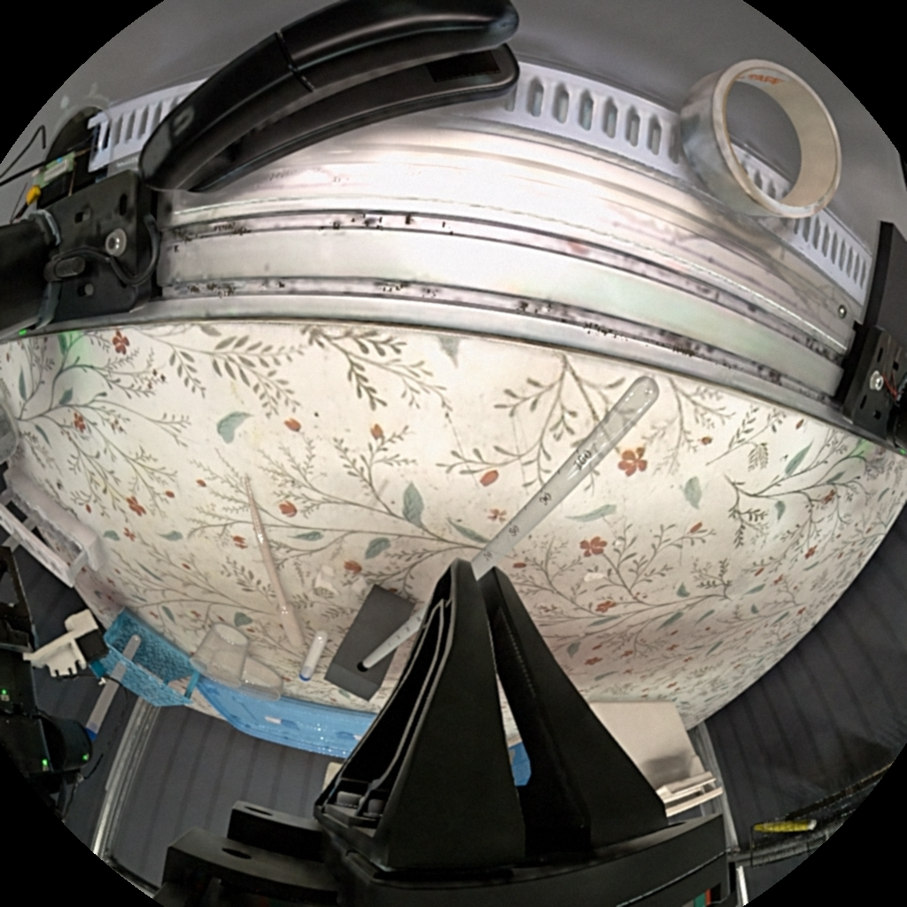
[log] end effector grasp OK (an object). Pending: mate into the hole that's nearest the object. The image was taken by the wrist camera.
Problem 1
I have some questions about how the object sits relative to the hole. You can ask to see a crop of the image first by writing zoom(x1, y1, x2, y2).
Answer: zoom(320, 610, 420, 710)
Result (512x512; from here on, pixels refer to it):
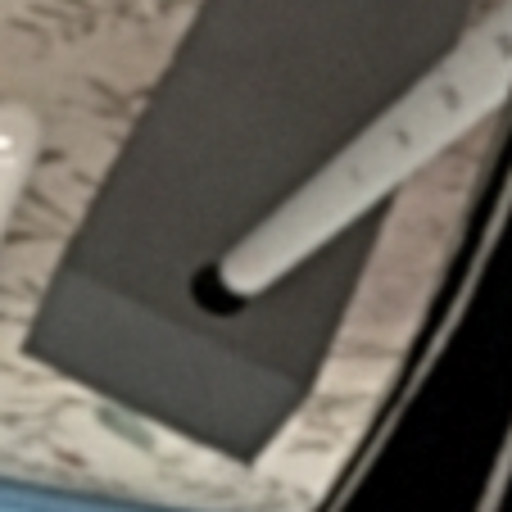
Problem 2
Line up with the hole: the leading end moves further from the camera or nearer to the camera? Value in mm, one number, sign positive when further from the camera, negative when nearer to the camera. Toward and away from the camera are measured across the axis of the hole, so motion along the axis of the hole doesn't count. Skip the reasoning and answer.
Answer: -3
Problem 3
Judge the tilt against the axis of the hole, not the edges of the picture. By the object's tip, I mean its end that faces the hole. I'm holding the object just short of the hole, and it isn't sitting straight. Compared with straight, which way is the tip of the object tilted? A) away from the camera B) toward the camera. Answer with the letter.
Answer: A
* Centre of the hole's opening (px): (219, 289)
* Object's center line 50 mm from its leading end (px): (366, 170)
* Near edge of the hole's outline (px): (205, 312)
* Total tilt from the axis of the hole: 12.1°
